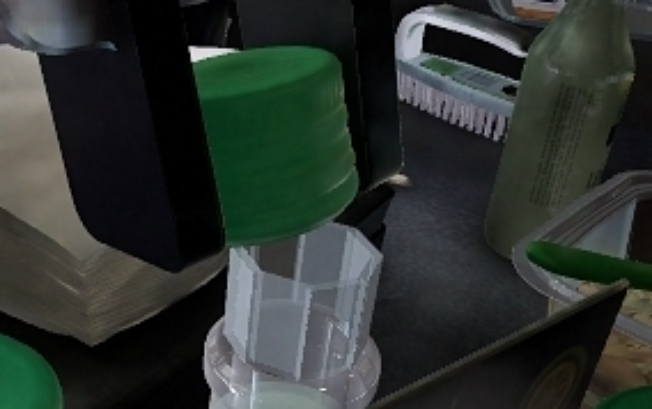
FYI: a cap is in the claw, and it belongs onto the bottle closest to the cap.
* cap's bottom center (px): [260, 210]
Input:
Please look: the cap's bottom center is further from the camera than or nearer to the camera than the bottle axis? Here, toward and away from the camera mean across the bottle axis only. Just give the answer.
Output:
nearer
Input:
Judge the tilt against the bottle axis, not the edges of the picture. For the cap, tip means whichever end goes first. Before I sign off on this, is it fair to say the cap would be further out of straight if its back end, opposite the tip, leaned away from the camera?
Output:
Yes
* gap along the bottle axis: 5.9 mm
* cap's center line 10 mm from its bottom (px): [247, 135]
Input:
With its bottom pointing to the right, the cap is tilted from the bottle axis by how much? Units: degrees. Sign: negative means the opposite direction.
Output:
15
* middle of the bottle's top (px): [306, 250]
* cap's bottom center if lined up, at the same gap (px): [312, 210]
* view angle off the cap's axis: 69°
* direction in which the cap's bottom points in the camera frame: [0.16, 0.87, 0.46]
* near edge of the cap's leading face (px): [250, 251]
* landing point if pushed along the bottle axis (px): [256, 251]
